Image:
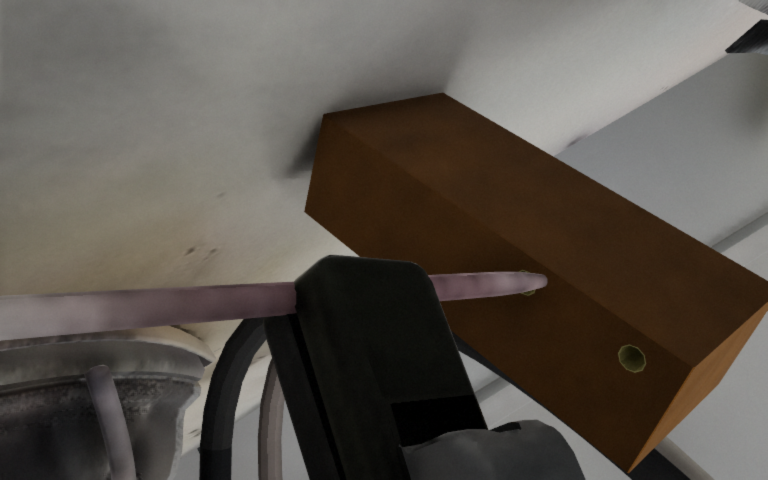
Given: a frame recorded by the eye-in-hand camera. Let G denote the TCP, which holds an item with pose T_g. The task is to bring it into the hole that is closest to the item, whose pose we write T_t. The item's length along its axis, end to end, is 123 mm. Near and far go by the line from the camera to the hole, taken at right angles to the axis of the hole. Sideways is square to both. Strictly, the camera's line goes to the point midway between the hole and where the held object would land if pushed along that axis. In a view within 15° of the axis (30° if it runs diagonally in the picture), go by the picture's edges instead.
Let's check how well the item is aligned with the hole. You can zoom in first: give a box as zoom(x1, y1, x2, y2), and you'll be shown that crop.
zoom(430, 220, 600, 390)
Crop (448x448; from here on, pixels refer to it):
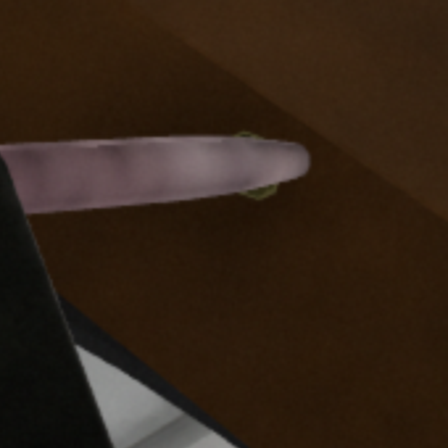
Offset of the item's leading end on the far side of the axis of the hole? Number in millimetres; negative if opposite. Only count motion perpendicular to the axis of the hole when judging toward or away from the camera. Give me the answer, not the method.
-6.8
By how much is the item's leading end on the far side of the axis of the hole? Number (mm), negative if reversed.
-6.8
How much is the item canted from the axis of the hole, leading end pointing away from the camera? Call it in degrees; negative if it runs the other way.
8
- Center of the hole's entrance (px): (251, 165)
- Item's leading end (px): (295, 160)
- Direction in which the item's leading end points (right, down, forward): [0.70, 0.00, 0.71]
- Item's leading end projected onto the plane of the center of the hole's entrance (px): (321, 146)
